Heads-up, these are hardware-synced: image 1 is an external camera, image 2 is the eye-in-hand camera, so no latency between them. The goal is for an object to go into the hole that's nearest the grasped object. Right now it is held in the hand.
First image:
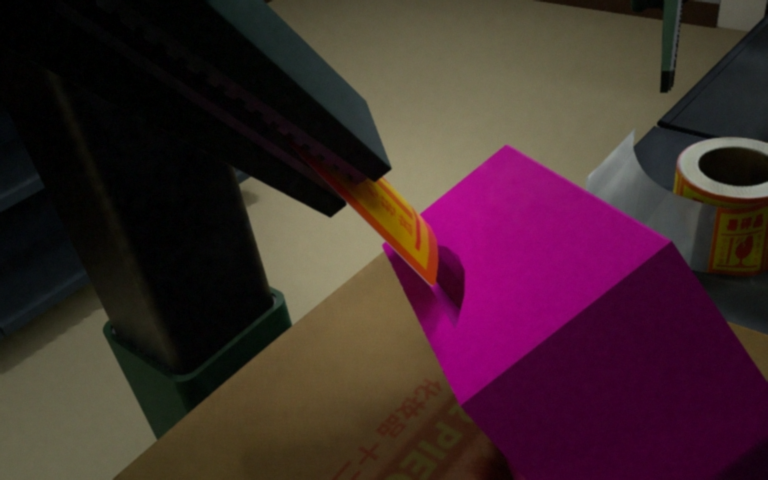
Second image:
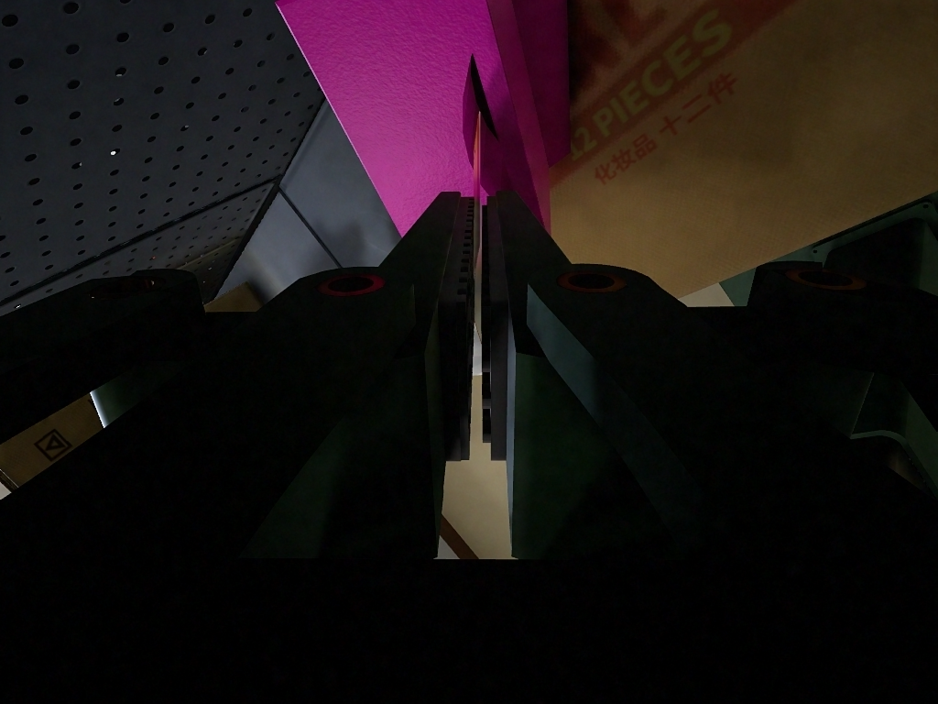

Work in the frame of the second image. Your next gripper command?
Swing the object's back end 3 degrees left and 4 degrees farther from the camera, pivoting on its leading end. Shift the object 3 mm left and 9 mm closer to the camera. Then push it straight in.
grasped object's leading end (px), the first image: (419, 237)
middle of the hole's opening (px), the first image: (442, 268)
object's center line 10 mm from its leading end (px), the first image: (392, 209)
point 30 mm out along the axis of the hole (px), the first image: (362, 171)
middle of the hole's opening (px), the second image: (485, 157)
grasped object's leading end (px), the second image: (493, 199)
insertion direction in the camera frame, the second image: [0.07, -0.81, 0.58]
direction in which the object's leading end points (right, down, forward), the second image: [0.01, -0.77, 0.63]
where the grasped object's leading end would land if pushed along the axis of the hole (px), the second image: (494, 186)
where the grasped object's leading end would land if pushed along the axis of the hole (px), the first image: (434, 254)

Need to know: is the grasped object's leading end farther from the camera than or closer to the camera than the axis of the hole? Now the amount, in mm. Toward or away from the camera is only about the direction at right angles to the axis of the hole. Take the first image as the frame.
10 mm farther
